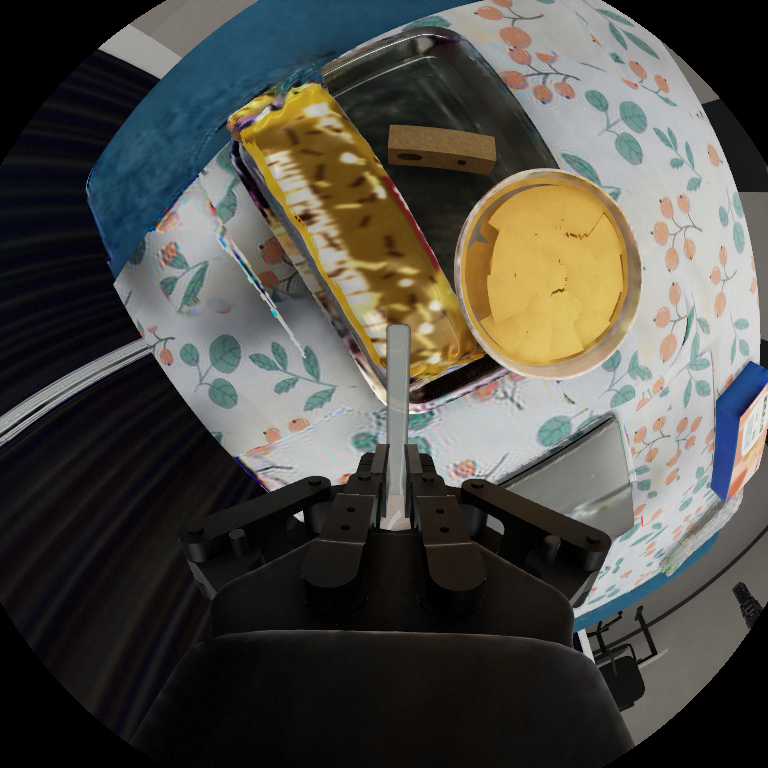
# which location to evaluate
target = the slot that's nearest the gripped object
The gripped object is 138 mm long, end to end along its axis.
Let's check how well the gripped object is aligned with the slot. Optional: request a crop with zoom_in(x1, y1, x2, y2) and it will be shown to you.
zoom_in(180, 110, 590, 520)
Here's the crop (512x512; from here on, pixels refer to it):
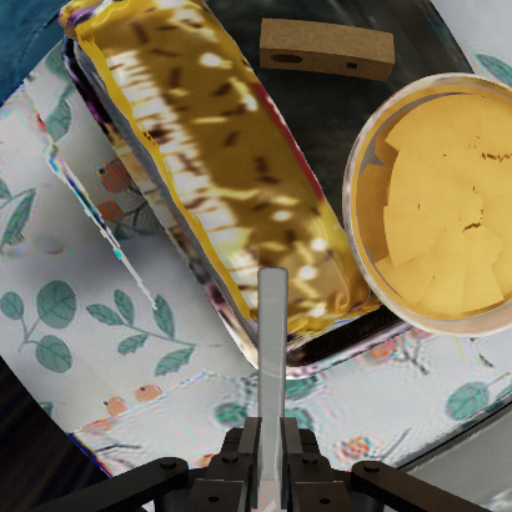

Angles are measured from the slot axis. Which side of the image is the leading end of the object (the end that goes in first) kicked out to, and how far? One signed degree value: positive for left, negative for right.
3.7°

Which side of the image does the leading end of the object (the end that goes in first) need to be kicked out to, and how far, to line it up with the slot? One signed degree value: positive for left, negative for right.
-3.7°

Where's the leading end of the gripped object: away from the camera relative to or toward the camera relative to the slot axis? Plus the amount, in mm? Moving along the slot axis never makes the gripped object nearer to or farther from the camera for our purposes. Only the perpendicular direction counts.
toward, 5.5 mm

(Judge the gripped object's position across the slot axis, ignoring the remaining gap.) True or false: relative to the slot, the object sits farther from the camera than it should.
False

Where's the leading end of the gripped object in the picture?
[272, 266]

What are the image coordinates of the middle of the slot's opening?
[286, 58]

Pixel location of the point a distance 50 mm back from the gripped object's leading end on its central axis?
[271, 393]

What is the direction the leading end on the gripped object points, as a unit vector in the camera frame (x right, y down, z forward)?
[0.01, -1.00, -0.10]

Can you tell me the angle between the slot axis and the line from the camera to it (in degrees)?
53.6°

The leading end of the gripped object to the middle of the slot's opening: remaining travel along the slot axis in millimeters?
100.6 mm

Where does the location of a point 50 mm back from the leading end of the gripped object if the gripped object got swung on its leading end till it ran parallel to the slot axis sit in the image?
[263, 392]

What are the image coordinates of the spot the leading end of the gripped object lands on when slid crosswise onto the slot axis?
[272, 268]

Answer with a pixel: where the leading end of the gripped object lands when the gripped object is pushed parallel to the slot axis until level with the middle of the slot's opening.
[286, 52]

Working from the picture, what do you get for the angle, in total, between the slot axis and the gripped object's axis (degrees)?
3.8°
